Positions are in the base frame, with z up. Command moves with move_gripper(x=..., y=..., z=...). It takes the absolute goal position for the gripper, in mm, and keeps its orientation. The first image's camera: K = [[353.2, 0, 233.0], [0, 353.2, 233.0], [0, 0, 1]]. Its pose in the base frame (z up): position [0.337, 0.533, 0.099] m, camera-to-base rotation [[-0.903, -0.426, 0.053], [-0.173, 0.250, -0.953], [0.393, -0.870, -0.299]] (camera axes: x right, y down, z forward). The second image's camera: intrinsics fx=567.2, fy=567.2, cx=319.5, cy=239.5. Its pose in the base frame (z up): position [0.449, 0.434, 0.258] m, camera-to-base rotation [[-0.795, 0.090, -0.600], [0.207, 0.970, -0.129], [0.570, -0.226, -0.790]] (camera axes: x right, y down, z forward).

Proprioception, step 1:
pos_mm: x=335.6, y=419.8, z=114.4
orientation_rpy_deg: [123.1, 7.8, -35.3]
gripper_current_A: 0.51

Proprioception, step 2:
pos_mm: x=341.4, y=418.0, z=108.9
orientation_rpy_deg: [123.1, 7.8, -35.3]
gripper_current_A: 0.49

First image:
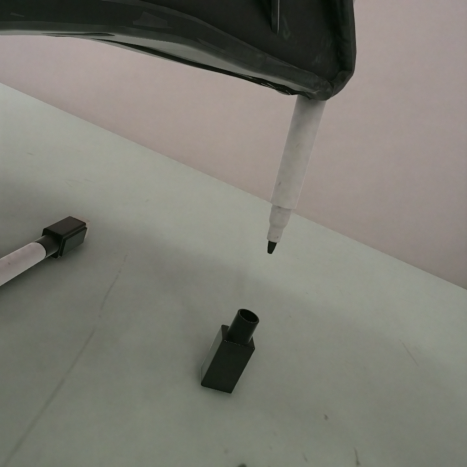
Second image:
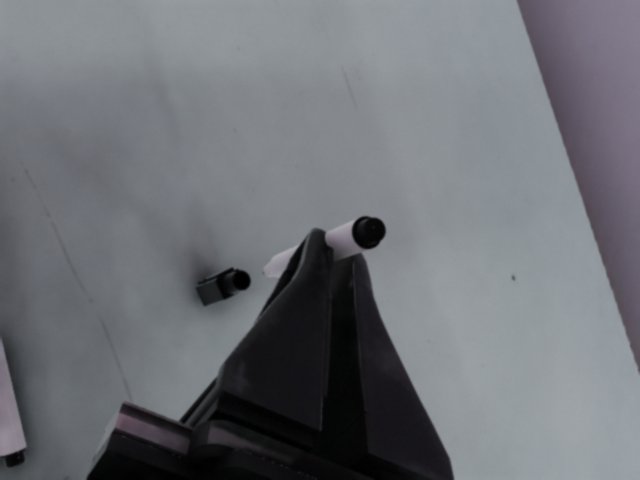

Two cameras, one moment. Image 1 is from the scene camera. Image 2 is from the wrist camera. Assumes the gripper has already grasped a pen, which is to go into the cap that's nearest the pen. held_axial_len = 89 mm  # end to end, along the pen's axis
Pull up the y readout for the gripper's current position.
418.0

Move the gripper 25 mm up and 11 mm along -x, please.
move_gripper(x=330.4, y=418.0, z=133.9)
